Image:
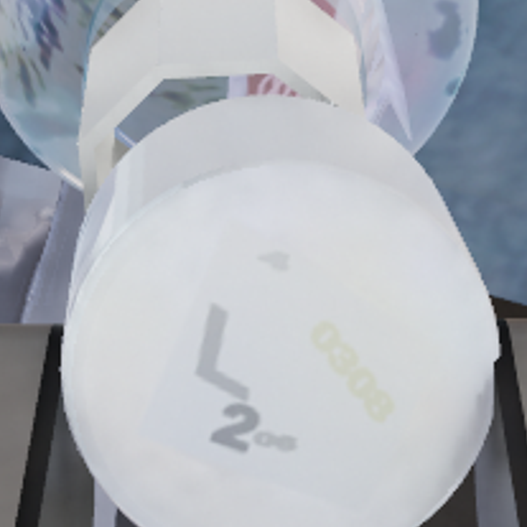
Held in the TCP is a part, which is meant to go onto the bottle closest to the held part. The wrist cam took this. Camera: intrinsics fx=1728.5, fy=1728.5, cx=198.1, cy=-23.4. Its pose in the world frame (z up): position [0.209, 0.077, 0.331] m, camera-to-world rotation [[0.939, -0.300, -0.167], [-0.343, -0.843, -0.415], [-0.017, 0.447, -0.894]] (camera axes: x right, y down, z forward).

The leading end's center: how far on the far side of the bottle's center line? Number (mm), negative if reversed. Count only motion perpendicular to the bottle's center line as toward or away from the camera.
+4
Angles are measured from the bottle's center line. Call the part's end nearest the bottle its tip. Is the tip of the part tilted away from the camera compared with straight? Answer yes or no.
yes
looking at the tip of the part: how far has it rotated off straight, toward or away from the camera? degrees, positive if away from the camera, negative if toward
+15.3°
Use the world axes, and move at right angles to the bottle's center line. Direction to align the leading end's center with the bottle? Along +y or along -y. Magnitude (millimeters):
+y, 4 mm
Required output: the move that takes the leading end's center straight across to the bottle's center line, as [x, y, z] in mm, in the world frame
[-1.9, 4.4, 0.0]
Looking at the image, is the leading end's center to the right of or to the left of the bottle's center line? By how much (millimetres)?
Right, 3 mm
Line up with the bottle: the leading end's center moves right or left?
Left
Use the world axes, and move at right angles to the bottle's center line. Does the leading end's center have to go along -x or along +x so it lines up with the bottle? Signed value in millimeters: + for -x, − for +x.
+2
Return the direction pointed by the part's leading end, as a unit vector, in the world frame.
[-0.13, -0.24, -0.96]
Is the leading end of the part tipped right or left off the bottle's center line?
Left
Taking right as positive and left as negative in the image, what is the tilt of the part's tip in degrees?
-2.5°
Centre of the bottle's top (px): (227, 187)
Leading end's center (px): (265, 274)
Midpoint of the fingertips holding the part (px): (281, 459)
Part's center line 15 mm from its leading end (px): (276, 344)
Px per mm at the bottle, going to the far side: 9.4
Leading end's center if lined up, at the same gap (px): (227, 241)
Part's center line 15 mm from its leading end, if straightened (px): (268, 389)
